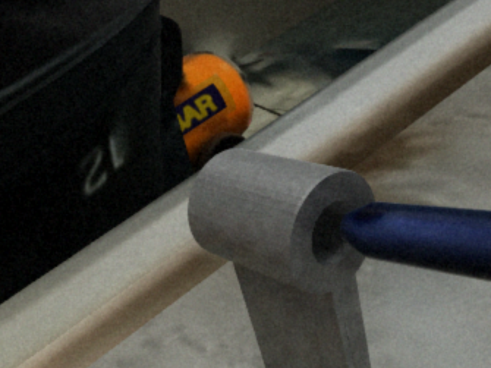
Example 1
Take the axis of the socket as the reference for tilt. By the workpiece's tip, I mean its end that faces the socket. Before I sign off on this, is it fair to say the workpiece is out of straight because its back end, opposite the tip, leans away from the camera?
Yes
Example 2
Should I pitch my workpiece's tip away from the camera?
Yes.
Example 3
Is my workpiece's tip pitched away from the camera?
No.
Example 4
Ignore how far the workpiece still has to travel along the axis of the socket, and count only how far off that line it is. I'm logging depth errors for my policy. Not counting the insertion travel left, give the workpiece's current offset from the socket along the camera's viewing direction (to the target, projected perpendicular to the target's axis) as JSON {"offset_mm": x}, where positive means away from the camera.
{"offset_mm": 2}
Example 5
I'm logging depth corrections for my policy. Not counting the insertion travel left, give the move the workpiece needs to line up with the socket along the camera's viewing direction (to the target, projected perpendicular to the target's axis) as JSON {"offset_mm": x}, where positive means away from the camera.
{"offset_mm": -2}
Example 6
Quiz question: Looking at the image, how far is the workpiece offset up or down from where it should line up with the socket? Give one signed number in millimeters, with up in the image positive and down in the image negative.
+2 mm
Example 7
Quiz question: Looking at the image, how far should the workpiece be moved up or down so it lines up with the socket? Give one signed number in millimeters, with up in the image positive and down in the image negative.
-2 mm
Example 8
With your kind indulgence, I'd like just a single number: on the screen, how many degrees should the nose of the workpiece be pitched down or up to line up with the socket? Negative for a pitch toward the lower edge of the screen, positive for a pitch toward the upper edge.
+8°
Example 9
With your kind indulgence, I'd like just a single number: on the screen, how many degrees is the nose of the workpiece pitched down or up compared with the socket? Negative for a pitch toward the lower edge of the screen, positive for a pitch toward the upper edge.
-8°
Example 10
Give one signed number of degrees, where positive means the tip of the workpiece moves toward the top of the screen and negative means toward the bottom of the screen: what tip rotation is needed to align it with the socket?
8
